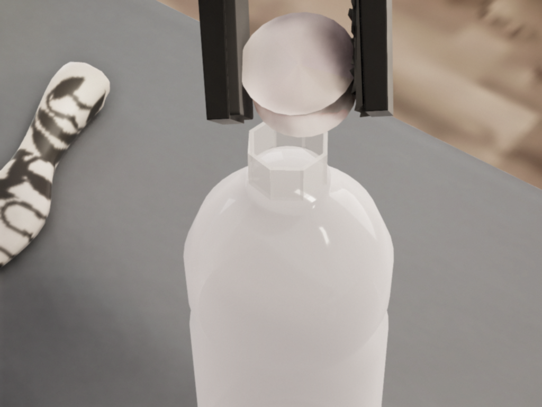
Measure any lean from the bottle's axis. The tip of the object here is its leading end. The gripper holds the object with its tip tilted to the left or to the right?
The tip is tilted to the right.
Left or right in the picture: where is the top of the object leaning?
Left
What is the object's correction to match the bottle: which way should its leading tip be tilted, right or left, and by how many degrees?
Left, 7 degrees
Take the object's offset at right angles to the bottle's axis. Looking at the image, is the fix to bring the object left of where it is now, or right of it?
The fix is to bring it left.
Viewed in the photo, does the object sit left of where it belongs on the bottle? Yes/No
No
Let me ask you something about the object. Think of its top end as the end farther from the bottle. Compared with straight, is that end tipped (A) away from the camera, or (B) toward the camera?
B
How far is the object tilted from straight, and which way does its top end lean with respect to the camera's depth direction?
19 degrees, top end toward the camera
